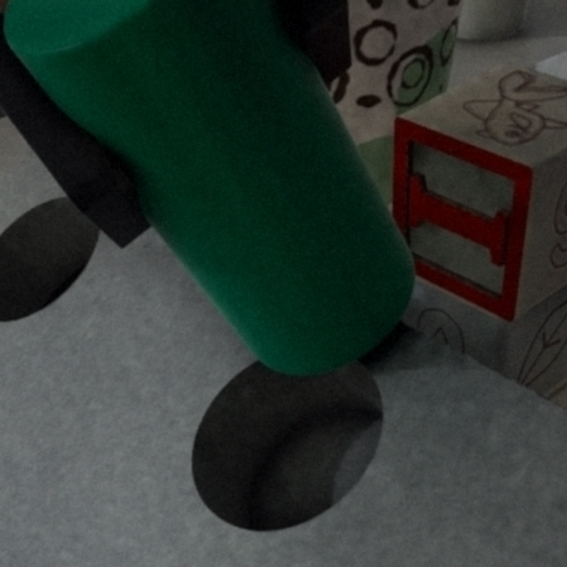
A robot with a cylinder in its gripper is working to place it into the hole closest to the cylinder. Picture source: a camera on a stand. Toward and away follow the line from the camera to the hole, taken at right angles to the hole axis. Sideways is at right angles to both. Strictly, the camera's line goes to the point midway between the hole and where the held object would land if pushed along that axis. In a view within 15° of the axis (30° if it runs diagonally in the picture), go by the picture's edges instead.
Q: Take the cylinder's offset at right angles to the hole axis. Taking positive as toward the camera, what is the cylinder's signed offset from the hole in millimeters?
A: -14.7 mm

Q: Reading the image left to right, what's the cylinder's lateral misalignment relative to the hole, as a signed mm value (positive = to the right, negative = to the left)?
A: +17.6 mm
